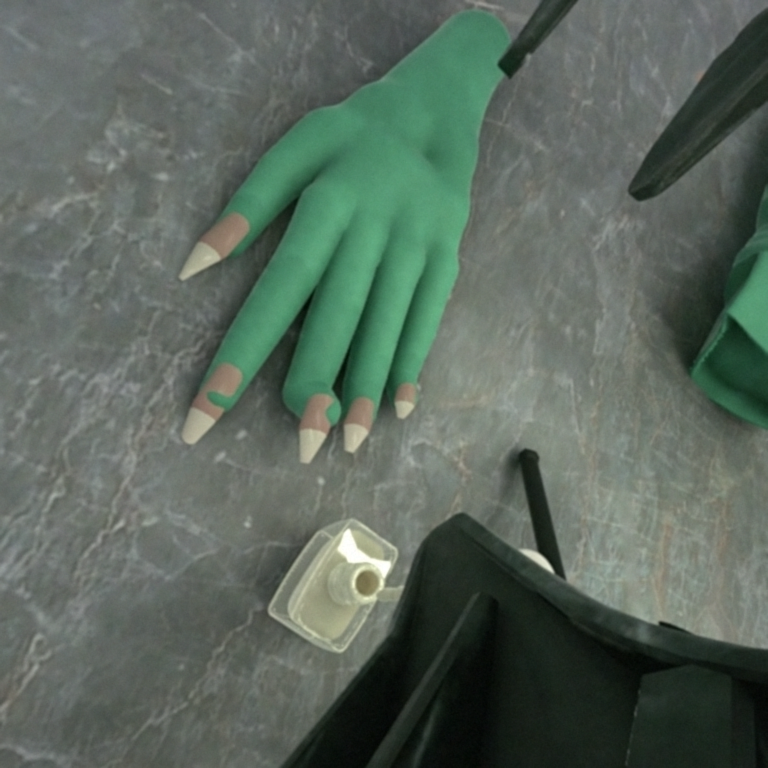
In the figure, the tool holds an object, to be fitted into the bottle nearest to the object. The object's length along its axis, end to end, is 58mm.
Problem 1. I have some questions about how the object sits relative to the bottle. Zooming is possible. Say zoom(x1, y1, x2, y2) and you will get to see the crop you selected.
zoom(320, 540, 420, 640)
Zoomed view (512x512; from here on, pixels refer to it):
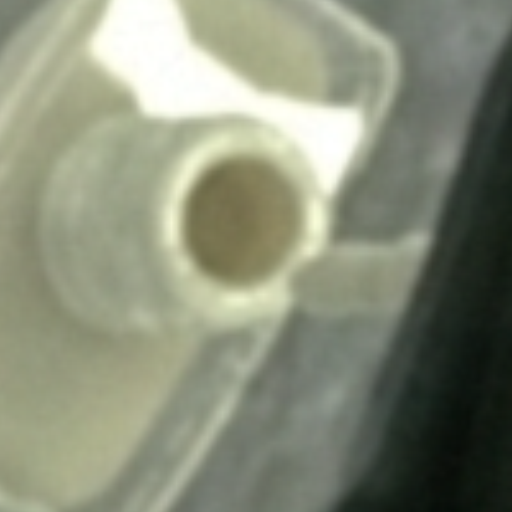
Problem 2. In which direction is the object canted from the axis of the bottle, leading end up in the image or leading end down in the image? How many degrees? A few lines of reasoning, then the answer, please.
Leading end at (303, 280)
10 mm back along its center line: (404, 277)
If it were straight, that would be at (392, 281)
The difference has a component of 3.8 px up in the image
At about 21.34 px/mm, that's 3.8 / 21.34 = 0.2 mm
Its tail end leans asin(0.2 / 10) = 1° that way, so its leading end points down in the image
Final answer: down, 1°
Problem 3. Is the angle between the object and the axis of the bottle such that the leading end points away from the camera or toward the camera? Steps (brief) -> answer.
Leading end at (303, 280)
10 mm back along its center line: (404, 277)
If it were straight, that would be at (392, 281)
The difference has a component of 12.7 px away from the camera
At about 17.92 px/mm, that's 12.7 / 17.92 = 0.7 mm
Its tail end leans asin(0.7 / 10) = 4° that way, so its leading end points toward the camera
Final answer: toward
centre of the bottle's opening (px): (241, 219)
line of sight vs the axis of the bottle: 25°
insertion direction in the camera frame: [-0.44, 0.28, 0.85]
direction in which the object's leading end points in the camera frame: [-0.51, 0.29, 0.81]
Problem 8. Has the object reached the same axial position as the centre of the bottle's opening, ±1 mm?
no
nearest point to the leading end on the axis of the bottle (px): (299, 218)
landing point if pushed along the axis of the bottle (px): (245, 279)
